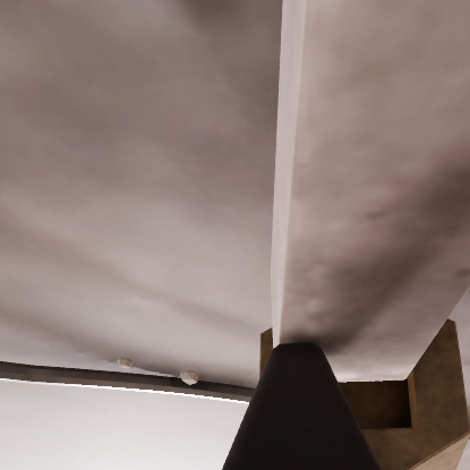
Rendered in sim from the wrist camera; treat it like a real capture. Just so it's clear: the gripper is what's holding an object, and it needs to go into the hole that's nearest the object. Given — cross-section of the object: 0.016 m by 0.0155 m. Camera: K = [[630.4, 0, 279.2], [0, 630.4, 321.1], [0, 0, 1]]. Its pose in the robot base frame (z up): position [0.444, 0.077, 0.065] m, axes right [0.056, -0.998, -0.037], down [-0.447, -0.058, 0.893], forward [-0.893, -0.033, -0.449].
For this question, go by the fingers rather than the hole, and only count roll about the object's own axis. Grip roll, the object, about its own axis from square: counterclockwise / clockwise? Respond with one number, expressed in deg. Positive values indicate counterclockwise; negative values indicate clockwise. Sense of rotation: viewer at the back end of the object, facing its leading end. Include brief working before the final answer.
Across its leading end, its midline runs from [272, 325] to [398, 323]
Square in the fingers, that would run from [272, 325] to [398, 323]
So it's rolled about 0°
Answer: 0

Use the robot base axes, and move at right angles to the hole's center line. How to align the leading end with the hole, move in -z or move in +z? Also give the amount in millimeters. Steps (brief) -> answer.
Move right ≈ 2.1 mm, along [0.20, -0.97, -0.11]
Move away from the camera ≈ 0.8 mm, along [-0.02, 0.11, -0.99]
z: 2.1 × -0.11 + 0.8 × -0.99 = -1.0 mm
Answer: 1.0 mm -z

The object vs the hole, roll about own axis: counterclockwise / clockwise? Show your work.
Across its leading end, its midline runs from [272, 325] to [398, 323]
Matched to the hole, that would run from [272, 323] to [399, 325]
So it's rolled about 2° counterclockwise
Answer: counterclockwise

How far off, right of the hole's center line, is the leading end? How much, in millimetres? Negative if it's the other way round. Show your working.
Leading end at [335, 324], hole at [358, 378]
Gap along the axis ≈ 21.4 mm
Pushed straight in, it lands at [345, 385]
Its miss has a component of 13.8 px left
Scale that way ≈ 6.46 px/mm
Offset = 13.8 / 6.46 = 2.1 mm
Answer: -2.1

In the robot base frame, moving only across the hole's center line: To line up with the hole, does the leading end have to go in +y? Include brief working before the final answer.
Move right ≈ 2.1 mm, along [0.20, -0.97, -0.11]
Move away from the camera ≈ 0.8 mm, along [-0.02, 0.11, -0.99]
y: 2.1 × -0.97 + 0.8 × 0.11 = -1.9 mm
Answer: no

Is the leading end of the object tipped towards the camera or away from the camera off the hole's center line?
away

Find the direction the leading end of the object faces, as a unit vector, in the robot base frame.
[-1.00, -0.02, -0.05]

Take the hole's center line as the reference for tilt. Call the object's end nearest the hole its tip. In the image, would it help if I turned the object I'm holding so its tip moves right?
Yes

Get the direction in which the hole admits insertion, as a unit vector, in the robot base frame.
[-0.98, -0.21, 0.00]

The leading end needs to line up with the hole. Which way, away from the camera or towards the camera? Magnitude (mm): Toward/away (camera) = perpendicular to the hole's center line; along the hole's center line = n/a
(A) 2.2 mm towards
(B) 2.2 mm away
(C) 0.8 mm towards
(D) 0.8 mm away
D

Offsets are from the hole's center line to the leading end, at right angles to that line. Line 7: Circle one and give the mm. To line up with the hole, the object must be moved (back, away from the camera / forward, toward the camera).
Back, away from the camera, 0.8 mm
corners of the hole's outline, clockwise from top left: [304, 335], [408, 328], [418, 427], [305, 431]
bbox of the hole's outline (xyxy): [304, 328, 418, 431]
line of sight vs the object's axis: 24°
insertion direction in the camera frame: [0.15, 0.45, 0.88]
